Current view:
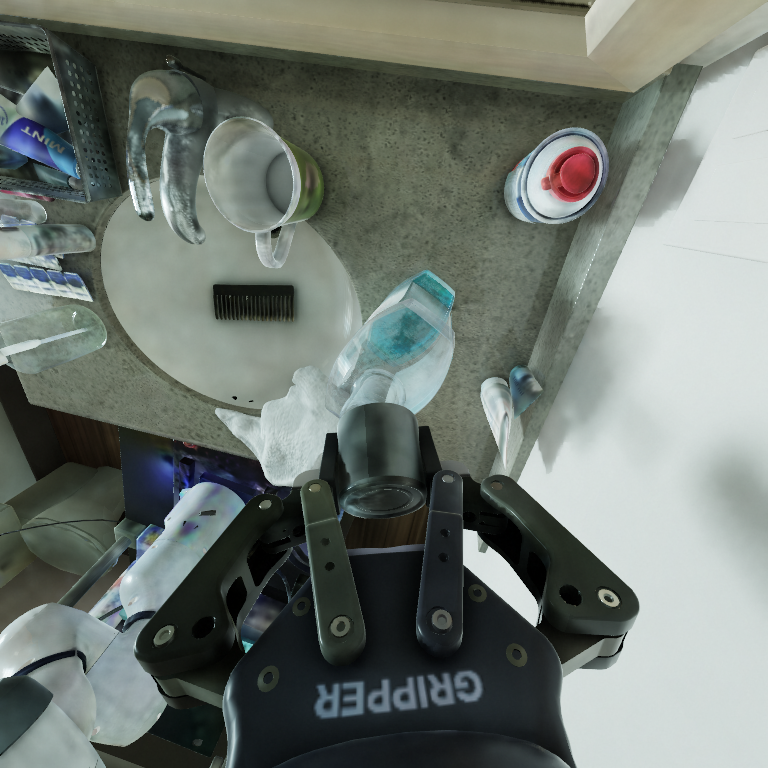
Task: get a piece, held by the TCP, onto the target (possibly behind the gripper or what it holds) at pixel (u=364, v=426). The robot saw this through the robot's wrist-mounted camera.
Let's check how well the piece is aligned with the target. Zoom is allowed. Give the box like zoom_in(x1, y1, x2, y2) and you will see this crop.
zoom_in(200, 250, 470, 520)
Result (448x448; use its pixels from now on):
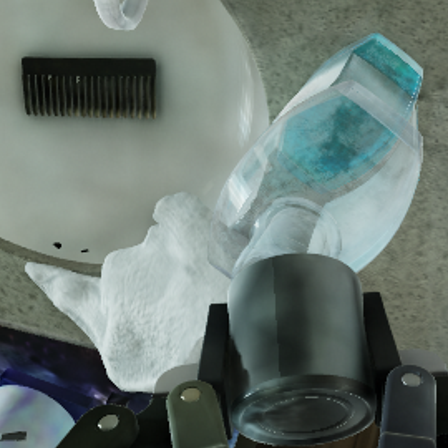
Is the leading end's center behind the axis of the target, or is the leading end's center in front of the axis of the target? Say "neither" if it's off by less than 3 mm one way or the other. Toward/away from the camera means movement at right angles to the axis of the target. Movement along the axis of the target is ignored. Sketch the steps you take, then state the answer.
Leading end at (294, 293), target at (272, 293)
Gap along the axis ≈ 30.2 mm
Pushed straight on, it lands at (311, 247)
Its miss has a component of 56.4 px toward the viewer
Scale that way ≈ 2.2 px/mm
Offset = 56.4 / 2.2 = 25.6 mm
Answer: In front
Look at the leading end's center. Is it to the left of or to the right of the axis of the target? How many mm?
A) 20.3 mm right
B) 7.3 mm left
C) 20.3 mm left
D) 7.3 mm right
D
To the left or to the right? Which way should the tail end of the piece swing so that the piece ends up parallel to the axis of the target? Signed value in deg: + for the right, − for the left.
-21
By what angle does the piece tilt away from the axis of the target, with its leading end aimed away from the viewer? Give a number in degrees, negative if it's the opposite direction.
-16
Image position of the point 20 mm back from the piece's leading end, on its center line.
(299, 348)
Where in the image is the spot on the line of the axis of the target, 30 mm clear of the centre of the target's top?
(251, 341)
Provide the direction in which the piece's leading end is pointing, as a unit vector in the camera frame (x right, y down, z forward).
[-0.08, -0.74, 0.67]
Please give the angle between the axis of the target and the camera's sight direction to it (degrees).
37
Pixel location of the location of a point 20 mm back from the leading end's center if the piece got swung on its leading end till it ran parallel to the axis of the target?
(280, 331)
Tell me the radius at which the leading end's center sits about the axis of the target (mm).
26.7
